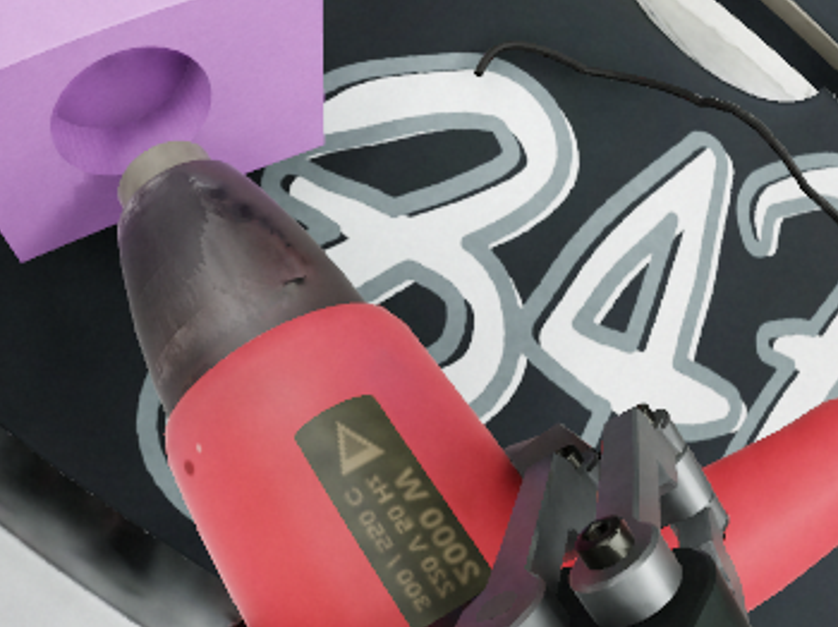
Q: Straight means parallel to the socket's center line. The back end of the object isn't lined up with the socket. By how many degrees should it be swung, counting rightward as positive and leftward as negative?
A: -5°
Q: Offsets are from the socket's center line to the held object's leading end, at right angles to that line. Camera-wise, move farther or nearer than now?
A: Nearer
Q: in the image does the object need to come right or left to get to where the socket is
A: left
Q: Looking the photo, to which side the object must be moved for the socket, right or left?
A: Left
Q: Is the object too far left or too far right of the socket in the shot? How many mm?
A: Right, 1.9 mm
